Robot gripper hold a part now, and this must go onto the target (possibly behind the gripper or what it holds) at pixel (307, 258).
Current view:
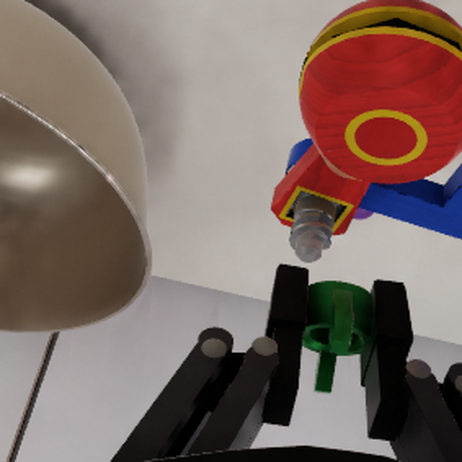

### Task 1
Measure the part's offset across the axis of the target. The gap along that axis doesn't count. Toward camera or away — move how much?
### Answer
5.4 mm away from the camera.
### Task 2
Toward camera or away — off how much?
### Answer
5.4 mm toward the camera.
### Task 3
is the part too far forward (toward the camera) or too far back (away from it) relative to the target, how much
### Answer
too far forward, 5.4 mm
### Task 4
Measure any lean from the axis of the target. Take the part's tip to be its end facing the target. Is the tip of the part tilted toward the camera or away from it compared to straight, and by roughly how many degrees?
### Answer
Toward the camera, 4°
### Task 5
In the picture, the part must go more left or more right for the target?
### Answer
More left
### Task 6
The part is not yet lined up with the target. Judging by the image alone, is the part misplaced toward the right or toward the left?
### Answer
Toward the right
